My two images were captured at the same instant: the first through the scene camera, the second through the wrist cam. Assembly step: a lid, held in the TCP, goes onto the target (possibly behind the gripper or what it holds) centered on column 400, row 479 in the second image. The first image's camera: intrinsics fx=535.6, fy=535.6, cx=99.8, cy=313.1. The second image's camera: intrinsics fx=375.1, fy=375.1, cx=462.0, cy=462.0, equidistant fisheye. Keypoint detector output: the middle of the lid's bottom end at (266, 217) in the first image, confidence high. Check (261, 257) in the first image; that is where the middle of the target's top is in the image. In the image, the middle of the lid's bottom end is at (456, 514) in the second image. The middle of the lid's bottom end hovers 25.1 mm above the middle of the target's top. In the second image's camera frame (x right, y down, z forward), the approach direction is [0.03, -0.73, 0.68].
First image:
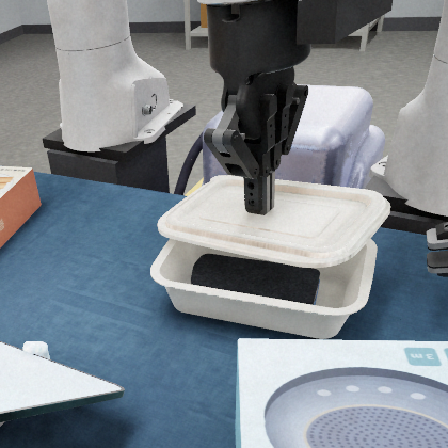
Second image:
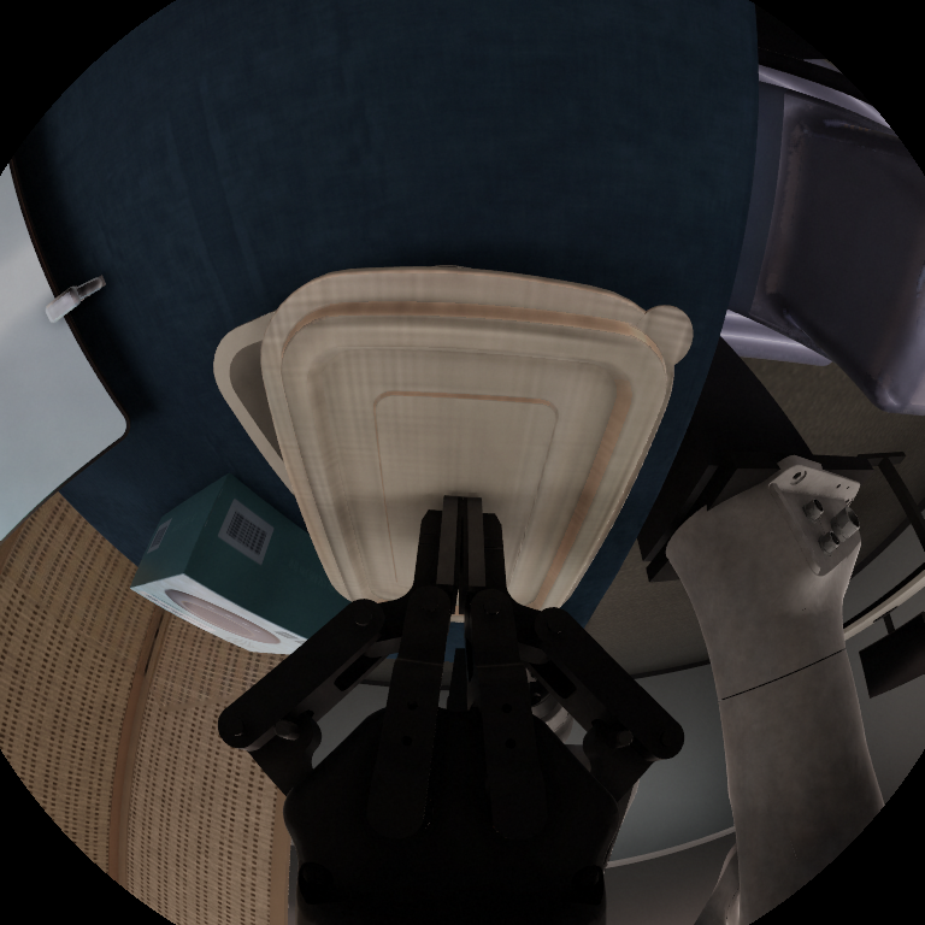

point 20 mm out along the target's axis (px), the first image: (262, 238)
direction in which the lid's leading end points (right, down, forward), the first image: [0.21, 0.80, 0.57]
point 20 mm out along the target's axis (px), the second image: (394, 514)
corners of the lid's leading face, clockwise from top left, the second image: (244, 275), (698, 308), (555, 616), (341, 603)
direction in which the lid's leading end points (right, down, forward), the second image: [0.03, -0.66, 0.75]
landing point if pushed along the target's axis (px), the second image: (458, 467)
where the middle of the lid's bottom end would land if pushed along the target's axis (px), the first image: (264, 240)
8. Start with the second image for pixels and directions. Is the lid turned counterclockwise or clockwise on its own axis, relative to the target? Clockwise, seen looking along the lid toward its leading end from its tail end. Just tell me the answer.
clockwise
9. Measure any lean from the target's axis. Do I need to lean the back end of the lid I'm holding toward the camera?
No.
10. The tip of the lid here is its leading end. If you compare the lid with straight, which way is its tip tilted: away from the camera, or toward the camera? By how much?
Away from the camera, 5 degrees
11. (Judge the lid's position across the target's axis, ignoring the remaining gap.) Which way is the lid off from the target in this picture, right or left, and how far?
Right, 25.4 mm
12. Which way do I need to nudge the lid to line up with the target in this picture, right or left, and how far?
Left, 25.4 mm
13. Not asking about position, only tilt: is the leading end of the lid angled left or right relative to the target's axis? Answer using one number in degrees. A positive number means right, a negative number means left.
1
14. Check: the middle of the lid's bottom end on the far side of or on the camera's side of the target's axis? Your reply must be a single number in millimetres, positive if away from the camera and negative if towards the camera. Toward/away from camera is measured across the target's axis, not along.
-13.2
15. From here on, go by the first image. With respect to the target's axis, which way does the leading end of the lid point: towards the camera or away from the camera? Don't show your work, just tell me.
towards
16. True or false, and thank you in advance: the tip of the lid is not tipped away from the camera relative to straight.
True
